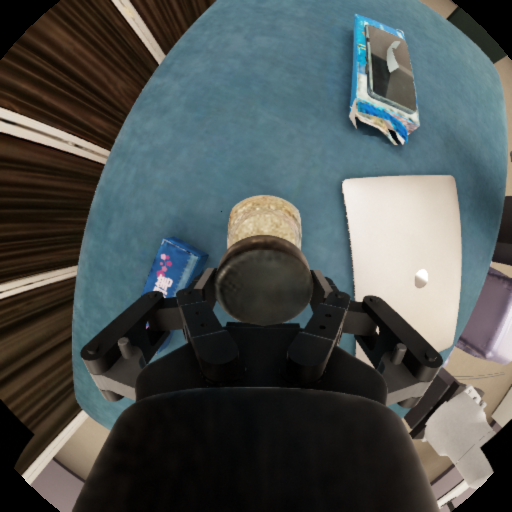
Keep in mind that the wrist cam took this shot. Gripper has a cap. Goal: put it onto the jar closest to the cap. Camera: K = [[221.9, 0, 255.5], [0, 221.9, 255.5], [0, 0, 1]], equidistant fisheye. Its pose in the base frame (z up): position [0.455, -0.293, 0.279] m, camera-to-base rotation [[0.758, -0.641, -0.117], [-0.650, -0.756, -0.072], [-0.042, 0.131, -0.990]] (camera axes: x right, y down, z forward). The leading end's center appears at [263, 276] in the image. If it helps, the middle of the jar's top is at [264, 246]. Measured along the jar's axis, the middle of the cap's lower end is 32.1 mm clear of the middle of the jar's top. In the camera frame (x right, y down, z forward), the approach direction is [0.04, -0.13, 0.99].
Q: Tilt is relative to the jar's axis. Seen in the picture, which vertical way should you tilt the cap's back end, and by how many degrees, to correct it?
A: Up, 23°
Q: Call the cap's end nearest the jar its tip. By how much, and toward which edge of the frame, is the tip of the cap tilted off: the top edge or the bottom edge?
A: 23° toward the top edge
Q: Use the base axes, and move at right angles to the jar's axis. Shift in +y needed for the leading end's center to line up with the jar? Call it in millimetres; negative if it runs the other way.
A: 14
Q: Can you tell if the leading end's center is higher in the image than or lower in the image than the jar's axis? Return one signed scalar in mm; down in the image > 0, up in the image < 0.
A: 19
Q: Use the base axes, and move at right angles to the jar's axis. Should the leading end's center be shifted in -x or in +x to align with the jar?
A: +x
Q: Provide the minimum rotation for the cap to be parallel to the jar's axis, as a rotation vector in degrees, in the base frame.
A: [-17, 15, 0]
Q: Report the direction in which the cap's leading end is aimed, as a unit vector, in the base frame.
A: [0.25, 0.29, -0.92]
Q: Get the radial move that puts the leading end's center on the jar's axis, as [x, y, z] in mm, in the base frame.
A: [12.1, 14.1, 0.0]
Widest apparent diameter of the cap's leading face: 91 px
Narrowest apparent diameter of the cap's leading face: 75 px
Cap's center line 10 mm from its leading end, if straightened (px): [263, 279]
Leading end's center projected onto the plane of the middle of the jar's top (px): [263, 268]
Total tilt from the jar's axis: 23°
